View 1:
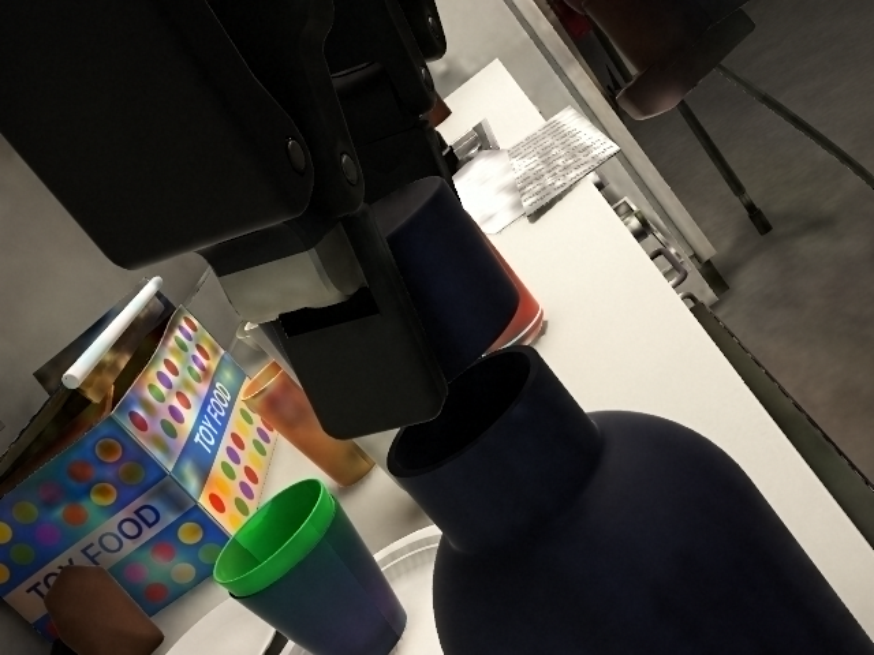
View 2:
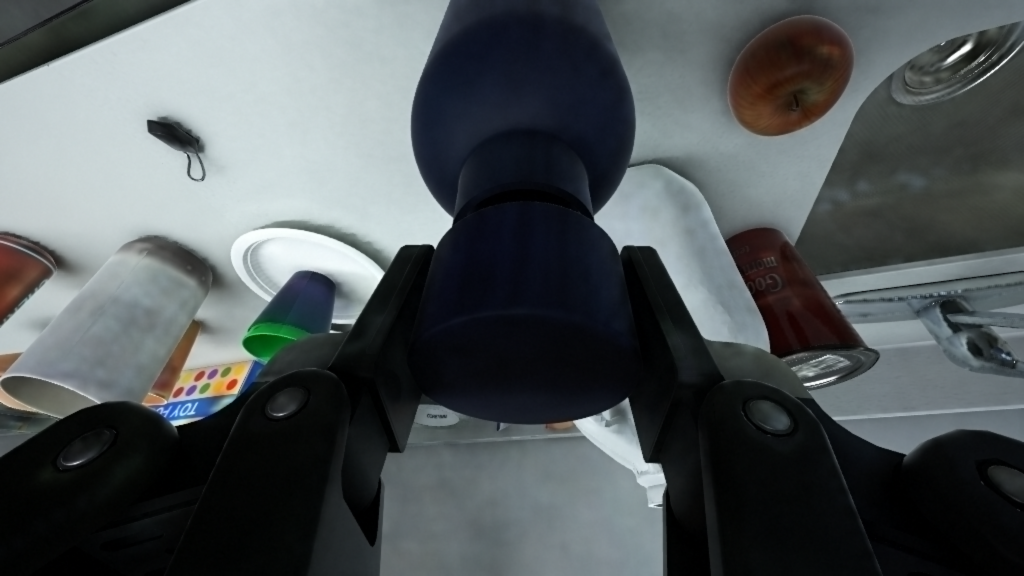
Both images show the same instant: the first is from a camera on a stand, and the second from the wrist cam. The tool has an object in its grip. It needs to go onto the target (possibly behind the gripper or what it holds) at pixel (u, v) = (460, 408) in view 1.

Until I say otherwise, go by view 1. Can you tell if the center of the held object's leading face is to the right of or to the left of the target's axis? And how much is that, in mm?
Right, 1.3 mm
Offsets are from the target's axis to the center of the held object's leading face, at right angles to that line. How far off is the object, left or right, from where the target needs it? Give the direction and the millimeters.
1.3 mm right
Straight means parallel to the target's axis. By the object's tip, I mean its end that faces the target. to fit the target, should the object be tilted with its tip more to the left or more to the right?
right
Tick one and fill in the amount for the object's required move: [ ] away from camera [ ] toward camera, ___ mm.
Away from camera, 1.2 mm
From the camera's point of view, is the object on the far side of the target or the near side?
The near side
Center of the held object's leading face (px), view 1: (425, 355)
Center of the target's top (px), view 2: (523, 242)
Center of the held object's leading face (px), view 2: (525, 277)
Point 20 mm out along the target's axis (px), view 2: (523, 306)
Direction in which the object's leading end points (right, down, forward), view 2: [0.04, -0.75, 0.66]
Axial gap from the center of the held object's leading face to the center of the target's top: 12.9 mm
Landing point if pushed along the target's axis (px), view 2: (525, 237)
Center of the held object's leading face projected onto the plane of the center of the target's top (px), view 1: (467, 405)
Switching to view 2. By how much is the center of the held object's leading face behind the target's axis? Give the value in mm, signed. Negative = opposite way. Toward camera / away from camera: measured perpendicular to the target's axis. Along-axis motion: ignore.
-1.7
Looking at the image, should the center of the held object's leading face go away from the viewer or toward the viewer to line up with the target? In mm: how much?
Away, 1.7 mm
